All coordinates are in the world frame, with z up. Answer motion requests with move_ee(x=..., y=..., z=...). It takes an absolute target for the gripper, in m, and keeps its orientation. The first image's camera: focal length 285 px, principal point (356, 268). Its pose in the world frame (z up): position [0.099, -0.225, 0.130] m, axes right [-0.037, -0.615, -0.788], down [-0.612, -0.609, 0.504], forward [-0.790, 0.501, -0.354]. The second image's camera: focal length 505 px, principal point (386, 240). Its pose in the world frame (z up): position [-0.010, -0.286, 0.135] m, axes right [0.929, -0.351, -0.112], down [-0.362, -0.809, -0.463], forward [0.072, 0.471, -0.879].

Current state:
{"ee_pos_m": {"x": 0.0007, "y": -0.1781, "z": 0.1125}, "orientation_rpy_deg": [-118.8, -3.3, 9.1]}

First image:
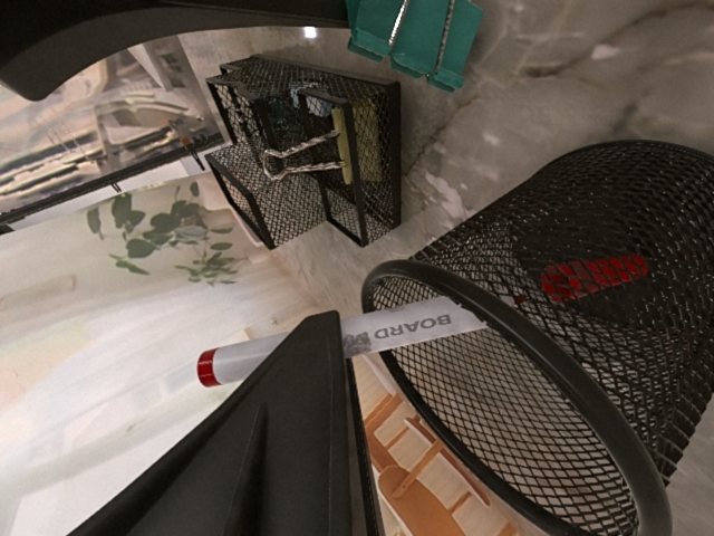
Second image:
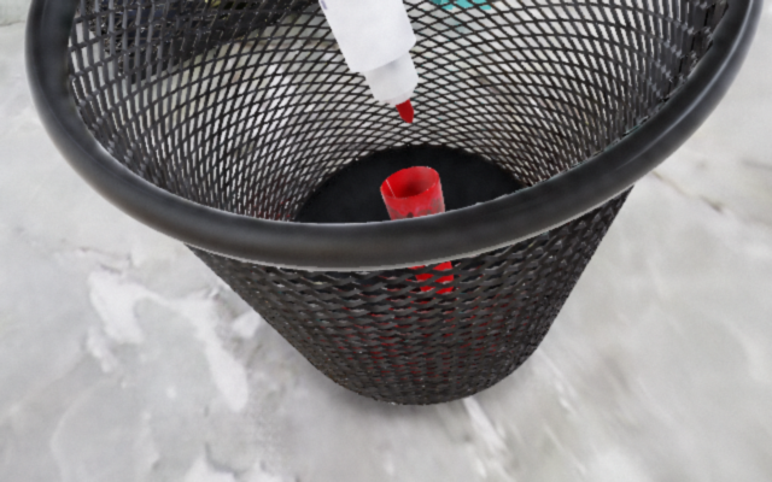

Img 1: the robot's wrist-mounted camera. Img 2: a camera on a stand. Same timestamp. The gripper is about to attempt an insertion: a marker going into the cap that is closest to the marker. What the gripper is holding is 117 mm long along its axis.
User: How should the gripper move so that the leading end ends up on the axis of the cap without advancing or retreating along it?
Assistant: move_ee(x=-0.0021, y=-0.1741, z=0.1106)

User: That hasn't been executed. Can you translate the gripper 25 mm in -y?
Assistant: move_ee(x=0.0007, y=-0.2031, z=0.1125)
